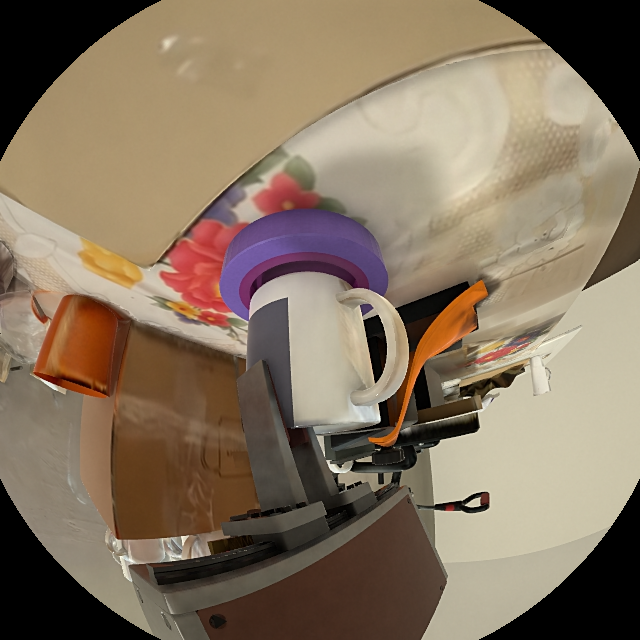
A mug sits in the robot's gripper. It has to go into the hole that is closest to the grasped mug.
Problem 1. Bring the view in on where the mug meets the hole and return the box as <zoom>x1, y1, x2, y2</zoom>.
<zoom>200, 200, 450, 450</zoom>
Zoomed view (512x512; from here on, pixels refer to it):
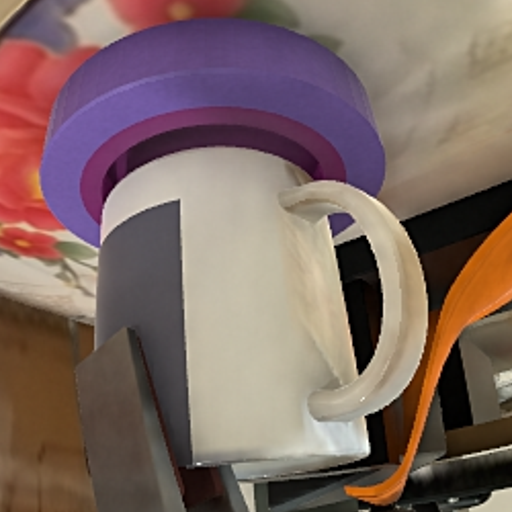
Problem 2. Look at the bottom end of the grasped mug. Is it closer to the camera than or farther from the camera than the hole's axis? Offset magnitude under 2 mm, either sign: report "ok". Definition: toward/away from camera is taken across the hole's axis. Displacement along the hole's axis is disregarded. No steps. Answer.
Farther
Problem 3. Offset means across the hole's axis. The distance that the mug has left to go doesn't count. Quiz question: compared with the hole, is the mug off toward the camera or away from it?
Away from it
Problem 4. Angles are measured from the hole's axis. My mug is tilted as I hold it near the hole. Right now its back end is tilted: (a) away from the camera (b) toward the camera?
b
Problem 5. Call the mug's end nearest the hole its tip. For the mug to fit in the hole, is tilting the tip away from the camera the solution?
No
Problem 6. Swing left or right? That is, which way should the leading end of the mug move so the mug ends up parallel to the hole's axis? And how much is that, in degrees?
1.3° right
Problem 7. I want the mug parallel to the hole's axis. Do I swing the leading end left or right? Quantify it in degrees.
1.3° right
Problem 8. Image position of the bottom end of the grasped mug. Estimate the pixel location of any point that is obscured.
[213, 210]
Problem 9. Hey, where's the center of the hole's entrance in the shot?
[213, 198]
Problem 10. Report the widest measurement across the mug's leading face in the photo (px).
203
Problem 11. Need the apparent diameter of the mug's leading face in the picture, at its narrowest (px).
115
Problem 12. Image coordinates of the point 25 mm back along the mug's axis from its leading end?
[217, 270]
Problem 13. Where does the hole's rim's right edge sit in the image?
[324, 193]
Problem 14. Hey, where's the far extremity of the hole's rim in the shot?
[216, 248]
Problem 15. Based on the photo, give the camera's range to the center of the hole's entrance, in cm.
18.5 cm
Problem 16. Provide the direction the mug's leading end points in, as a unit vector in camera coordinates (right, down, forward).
[-0.09, -0.87, 0.49]
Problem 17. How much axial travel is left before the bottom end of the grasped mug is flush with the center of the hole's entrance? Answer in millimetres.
3 mm
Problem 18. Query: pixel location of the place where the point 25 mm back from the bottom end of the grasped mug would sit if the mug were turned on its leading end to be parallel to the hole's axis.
[216, 272]
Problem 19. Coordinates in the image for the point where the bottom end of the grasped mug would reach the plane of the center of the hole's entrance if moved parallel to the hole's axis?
[212, 203]
